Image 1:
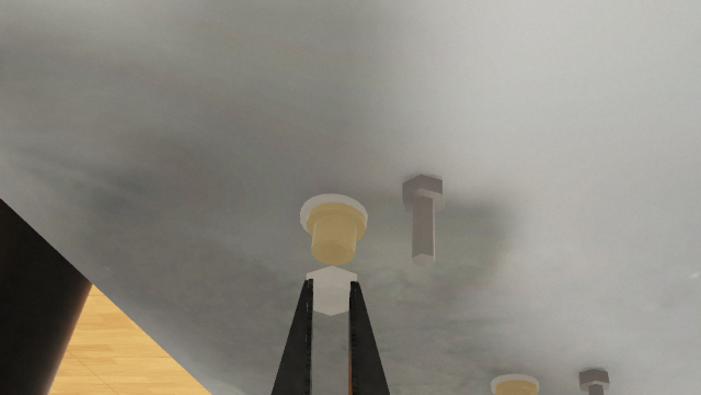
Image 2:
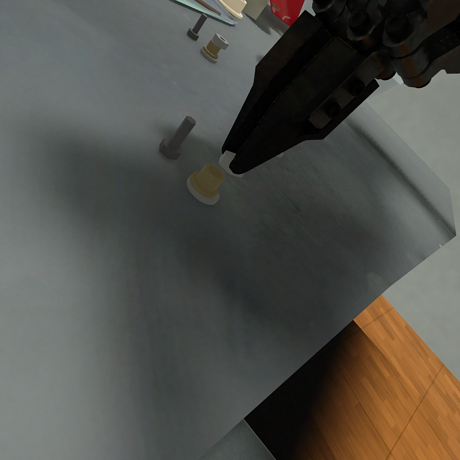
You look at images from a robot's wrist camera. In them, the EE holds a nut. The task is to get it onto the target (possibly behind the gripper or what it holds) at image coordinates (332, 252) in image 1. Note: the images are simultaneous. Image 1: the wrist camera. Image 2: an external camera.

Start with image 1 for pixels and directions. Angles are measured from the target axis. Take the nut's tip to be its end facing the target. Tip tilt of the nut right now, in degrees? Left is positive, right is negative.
+5.2°

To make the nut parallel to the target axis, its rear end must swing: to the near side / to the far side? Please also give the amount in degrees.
1.6° to the far side

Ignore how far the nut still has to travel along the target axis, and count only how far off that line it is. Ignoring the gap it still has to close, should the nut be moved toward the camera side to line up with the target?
Yes

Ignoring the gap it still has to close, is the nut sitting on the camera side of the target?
No

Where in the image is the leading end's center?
(331, 281)

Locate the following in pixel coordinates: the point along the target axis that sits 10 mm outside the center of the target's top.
(328, 291)

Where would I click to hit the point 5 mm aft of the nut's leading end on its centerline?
(331, 300)

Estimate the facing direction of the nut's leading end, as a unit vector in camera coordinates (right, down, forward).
[-0.01, -0.76, 0.65]

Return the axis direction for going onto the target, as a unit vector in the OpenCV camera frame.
[0.08, -0.77, 0.64]

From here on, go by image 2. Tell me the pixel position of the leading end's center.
(230, 167)

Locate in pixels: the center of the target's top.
(215, 171)

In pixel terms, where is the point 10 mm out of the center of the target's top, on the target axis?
(229, 155)

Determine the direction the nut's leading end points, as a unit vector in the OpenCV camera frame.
[-0.55, 0.67, 0.50]

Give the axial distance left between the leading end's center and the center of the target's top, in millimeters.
4.4

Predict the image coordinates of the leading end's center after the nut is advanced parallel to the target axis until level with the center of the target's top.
(224, 174)

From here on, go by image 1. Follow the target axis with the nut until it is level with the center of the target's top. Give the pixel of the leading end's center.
(333, 265)
